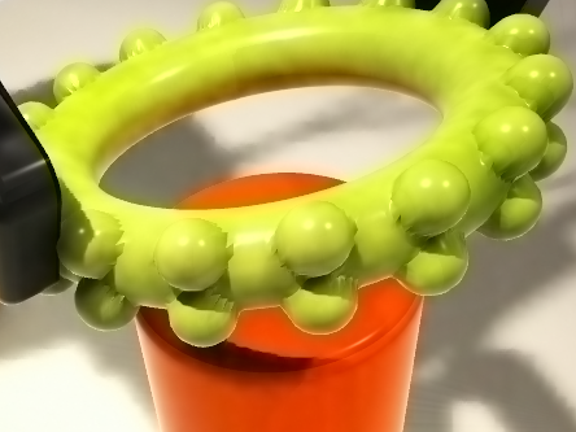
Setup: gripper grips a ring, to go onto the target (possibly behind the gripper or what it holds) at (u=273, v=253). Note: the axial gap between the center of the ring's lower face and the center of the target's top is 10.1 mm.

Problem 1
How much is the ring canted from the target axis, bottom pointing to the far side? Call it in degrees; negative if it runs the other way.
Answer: -10.5

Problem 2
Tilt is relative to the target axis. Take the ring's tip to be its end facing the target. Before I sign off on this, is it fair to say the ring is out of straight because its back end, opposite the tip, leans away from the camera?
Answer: Yes

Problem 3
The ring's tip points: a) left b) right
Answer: b

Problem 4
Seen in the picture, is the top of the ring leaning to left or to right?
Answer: left

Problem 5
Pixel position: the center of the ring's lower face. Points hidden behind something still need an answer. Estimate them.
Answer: (269, 193)

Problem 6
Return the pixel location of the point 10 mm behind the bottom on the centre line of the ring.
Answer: (259, 119)

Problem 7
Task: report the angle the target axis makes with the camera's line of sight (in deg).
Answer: 47.7°

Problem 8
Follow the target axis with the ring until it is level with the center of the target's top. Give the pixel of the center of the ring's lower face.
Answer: (272, 253)

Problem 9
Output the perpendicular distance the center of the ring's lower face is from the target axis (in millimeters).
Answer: 0 mm
